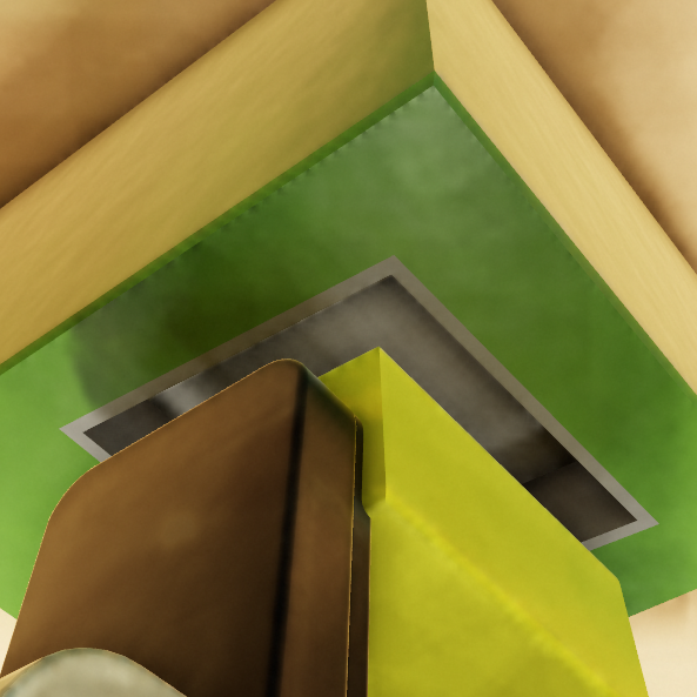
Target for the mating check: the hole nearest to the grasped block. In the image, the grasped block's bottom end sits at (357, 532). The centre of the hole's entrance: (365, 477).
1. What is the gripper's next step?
Tilt the grasped block's tail end 2° further from the camera, pivoting on its leading end. Then slide it straight in.
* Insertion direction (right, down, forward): [0.04, -0.59, 0.80]
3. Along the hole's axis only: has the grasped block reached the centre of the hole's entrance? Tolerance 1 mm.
No
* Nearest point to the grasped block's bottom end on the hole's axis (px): (365, 532)
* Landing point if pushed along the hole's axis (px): (357, 476)
